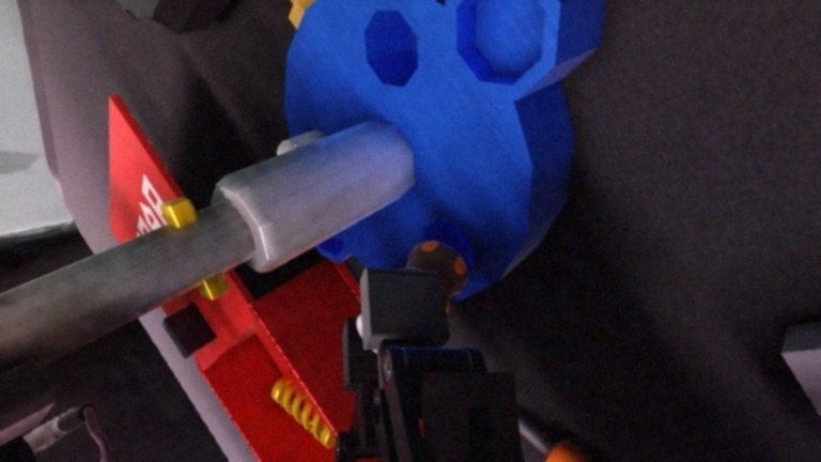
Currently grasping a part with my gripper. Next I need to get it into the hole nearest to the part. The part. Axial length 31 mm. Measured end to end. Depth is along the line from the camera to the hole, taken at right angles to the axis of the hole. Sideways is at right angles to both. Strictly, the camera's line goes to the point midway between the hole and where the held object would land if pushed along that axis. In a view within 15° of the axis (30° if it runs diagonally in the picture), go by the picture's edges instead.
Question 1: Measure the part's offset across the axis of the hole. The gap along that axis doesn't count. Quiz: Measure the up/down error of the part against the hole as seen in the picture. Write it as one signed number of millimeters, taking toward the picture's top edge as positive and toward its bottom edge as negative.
-2.6 mm

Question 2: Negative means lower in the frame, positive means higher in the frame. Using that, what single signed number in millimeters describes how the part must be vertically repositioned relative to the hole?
+2.6 mm

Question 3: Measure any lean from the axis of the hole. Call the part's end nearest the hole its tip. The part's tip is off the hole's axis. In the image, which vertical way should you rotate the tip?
Down

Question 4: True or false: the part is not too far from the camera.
True

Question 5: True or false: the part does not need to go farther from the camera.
False
